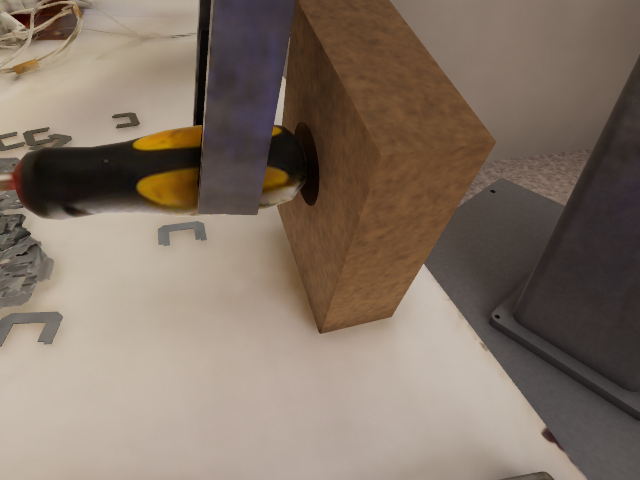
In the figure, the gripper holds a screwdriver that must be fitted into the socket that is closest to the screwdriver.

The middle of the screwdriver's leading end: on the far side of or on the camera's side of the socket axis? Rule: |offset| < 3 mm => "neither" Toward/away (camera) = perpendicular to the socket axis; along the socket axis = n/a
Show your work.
Leading end at (303, 162), socket at (305, 164)
Gap along the axis ≈ 2.4 mm
Pushed straight in, it lands at (309, 161)
Its miss has a component of 4.3 px towards the camera
Scale that way ≈ 0.72 px/mm
Offset = 4.3 / 0.72 = 6.0 mm
Answer: camera's side
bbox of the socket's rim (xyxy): [293, 120, 319, 205]
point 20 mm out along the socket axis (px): (257, 170)
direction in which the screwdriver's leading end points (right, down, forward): [0.97, -0.13, 0.22]
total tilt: 5 degrees
